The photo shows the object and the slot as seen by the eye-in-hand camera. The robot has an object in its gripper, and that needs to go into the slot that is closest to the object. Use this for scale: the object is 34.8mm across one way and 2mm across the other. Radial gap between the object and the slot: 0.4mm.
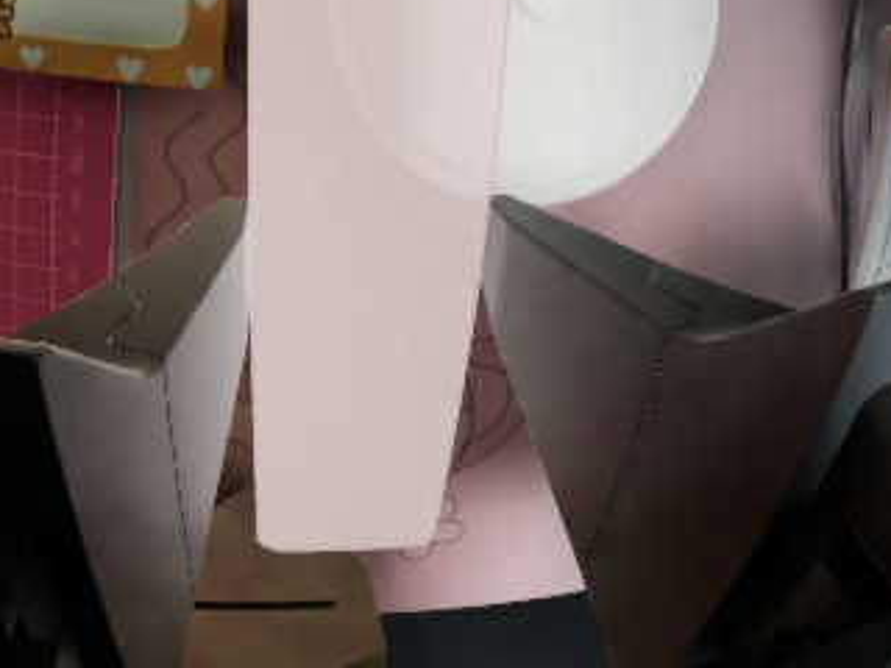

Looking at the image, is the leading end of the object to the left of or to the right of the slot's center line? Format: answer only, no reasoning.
right

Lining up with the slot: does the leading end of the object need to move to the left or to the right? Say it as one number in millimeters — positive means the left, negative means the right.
18.7

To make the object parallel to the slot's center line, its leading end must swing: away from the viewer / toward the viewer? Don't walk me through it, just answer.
toward

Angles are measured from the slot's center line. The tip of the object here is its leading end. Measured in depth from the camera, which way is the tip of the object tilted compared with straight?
Away from the camera

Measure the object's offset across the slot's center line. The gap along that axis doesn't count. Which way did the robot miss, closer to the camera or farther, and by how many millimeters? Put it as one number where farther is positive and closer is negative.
-6.8 mm

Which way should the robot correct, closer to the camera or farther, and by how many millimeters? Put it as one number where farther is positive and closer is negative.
+6.8 mm
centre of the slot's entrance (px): (255, 606)
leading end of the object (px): (345, 546)
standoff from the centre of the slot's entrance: 26.4 mm
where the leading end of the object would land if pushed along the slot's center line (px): (341, 627)
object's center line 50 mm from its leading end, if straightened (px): (353, 337)
